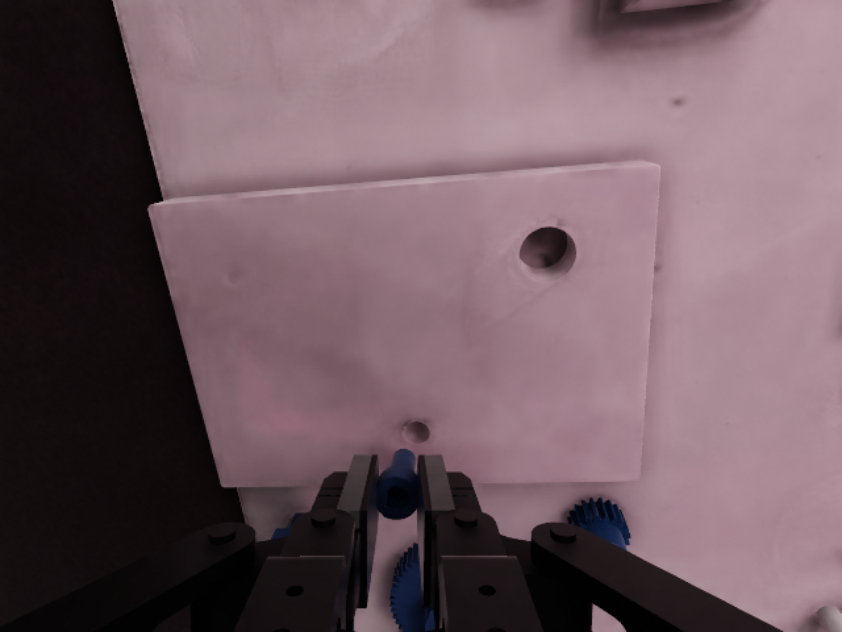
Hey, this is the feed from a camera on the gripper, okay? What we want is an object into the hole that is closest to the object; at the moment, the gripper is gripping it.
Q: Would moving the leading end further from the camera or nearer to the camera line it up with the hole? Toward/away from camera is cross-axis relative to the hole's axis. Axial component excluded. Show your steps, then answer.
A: Leading end at (404, 459), hole at (416, 433)
Gap along the axis ≈ 13.4 mm
Pushed straight in, it lands at (408, 435)
Its miss has a component of 4.4 px further from the camera
Scale that way ≈ 2.5 px/mm
Offset = 4.4 / 2.5 = 1.8 mm
=> Nearer
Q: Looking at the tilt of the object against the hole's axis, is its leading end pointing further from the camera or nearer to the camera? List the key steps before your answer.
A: If it were straight, the object would be seen about 37° from end-on
It's seen about 22° from end-on
Its tail end leans 37 - 22 = 15° nearer to the camera, so its leading end points further from the camera
=> Further
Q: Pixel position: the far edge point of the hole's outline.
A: (414, 443)
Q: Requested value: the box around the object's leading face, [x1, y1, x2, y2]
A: [391, 448, 416, 471]
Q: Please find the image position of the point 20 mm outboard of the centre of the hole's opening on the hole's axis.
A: (410, 469)
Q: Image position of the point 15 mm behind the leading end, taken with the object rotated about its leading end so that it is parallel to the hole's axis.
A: (397, 491)
